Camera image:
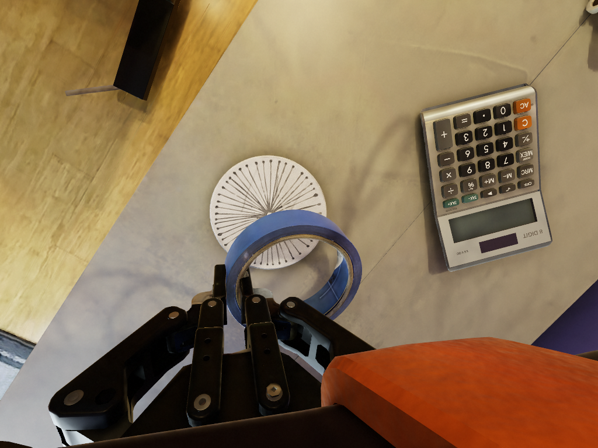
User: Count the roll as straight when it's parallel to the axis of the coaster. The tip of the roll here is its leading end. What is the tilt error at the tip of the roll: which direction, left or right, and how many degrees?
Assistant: Left, 8°

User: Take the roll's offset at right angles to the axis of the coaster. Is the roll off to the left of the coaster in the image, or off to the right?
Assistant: It's off to the right.

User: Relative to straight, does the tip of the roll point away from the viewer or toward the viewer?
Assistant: toward

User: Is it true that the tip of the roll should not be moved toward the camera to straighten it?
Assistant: Yes

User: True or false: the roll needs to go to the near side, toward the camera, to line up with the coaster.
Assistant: True
